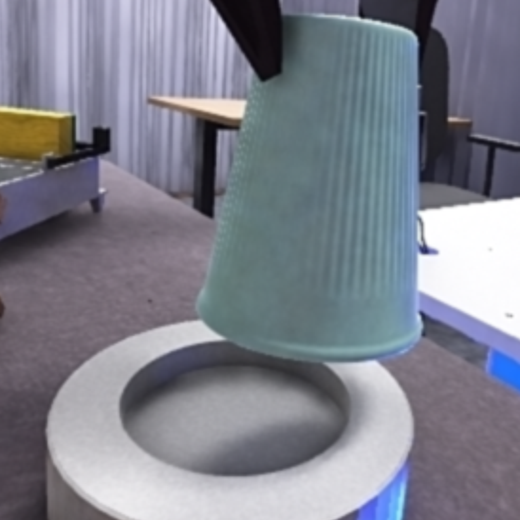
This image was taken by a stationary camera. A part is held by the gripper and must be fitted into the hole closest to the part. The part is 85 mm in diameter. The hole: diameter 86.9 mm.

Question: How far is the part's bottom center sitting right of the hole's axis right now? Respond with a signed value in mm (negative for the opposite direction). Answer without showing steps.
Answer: 25
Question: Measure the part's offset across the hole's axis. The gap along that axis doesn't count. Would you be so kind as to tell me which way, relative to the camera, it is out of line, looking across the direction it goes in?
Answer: Away from the camera
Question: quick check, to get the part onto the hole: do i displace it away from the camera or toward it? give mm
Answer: toward the camera, 4 mm
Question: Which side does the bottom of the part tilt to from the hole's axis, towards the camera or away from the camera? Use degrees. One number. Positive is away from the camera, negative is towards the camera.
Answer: -4
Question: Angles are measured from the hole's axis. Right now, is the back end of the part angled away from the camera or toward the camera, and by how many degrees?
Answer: Away from the camera, 4 degrees
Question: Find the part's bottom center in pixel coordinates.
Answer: [309, 312]
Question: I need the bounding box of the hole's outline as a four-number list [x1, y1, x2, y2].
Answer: [119, 339, 350, 476]
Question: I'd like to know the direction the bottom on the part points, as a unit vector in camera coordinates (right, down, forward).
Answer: [-0.11, 0.99, 0.12]
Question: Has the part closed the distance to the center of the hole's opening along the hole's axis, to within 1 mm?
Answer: no
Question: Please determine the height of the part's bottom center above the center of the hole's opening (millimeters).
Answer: 33 mm
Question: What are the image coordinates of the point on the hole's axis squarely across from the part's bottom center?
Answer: [243, 313]
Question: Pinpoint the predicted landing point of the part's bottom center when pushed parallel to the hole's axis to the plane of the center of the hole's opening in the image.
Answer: [302, 391]
